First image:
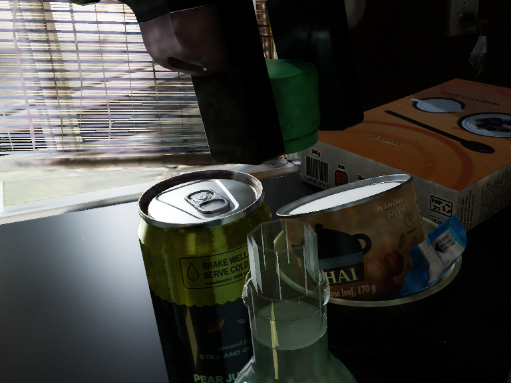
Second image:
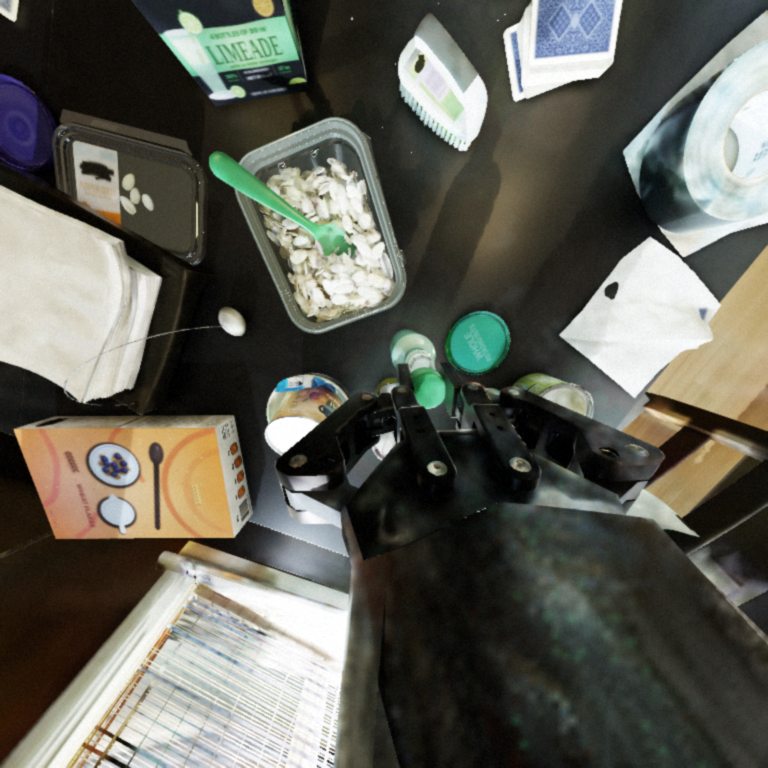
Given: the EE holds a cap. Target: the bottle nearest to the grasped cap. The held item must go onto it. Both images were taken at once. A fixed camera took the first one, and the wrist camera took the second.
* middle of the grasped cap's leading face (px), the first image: [274, 139]
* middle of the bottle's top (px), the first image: [281, 234]
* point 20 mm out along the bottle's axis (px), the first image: [276, 170]
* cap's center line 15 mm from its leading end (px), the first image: [271, 86]
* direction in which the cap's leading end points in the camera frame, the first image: [0.08, 0.90, 0.43]
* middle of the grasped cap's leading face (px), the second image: [423, 383]
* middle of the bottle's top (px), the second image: [423, 369]
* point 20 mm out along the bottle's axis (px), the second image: [427, 375]
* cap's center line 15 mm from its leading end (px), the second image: [426, 389]
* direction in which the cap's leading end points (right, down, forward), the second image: [0.00, -0.25, 0.97]
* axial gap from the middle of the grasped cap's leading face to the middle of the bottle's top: 26.9 mm
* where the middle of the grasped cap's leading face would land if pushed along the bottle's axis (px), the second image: [418, 374]
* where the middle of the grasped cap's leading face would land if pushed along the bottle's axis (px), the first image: [281, 224]
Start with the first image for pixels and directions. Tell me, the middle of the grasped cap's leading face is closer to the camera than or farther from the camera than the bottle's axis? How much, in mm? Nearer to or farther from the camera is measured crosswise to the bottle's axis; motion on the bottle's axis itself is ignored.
farther, 6.0 mm
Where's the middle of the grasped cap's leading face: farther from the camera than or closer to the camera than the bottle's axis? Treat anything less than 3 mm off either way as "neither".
farther
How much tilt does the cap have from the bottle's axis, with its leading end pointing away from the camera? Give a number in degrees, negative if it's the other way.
1
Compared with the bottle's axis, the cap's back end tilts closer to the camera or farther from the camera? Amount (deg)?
closer, 1 degree
